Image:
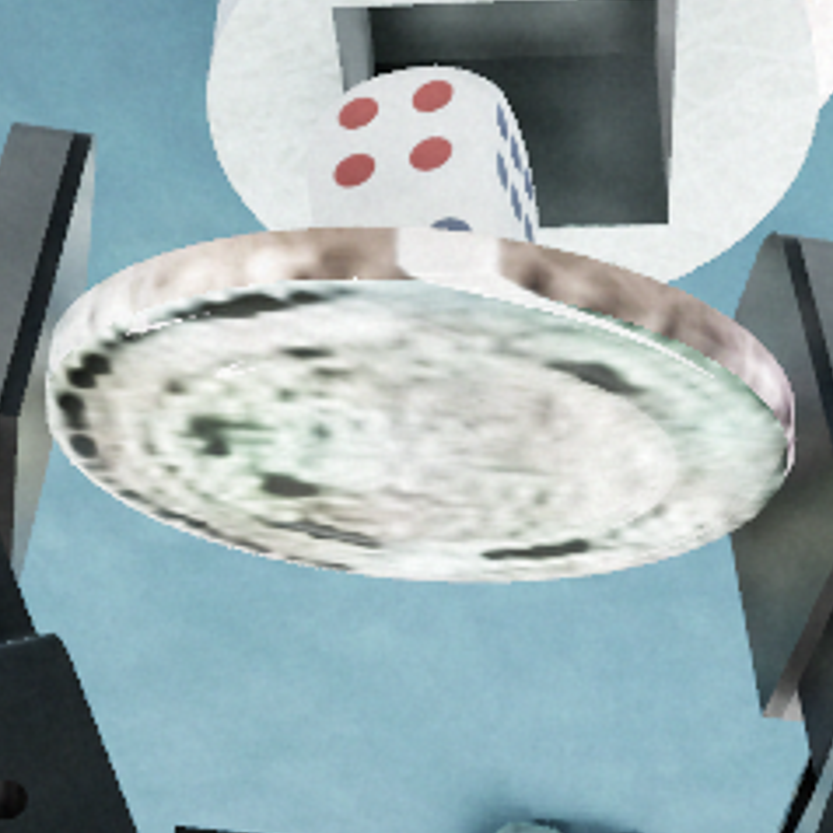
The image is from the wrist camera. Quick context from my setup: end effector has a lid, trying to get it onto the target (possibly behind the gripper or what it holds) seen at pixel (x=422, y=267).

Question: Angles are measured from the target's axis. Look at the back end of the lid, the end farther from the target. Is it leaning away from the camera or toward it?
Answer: Away

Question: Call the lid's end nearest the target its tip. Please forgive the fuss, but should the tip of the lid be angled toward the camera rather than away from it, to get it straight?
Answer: No

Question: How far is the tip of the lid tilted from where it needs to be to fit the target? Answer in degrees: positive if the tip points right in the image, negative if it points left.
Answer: +2.3°

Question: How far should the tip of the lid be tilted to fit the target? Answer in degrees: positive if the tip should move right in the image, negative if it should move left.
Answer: -2.3°

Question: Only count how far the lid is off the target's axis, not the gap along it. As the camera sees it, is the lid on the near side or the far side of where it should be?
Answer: the near side
